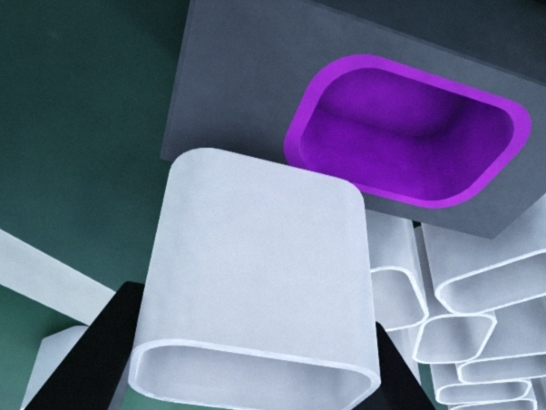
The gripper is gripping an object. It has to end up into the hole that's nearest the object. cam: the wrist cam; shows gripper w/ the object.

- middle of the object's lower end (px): (263, 204)
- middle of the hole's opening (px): (404, 143)
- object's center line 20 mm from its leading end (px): (258, 280)
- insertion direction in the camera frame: [0.01, -0.82, 0.58]
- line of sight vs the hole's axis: 43.3°
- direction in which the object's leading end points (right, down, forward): [0.02, -0.82, 0.58]
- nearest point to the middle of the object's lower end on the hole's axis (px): (413, 190)
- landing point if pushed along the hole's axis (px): (265, 158)
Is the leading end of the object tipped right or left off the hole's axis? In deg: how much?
0.8° right
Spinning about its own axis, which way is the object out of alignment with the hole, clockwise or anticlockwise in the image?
It's out anticlockwise.
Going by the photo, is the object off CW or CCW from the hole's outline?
It's off 1.8° CCW.
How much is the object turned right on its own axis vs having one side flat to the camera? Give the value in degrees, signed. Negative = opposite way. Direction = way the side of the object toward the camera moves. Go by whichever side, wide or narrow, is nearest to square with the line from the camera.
13.1
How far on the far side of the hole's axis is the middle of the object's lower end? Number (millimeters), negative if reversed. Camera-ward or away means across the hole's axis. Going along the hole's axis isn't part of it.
0.5
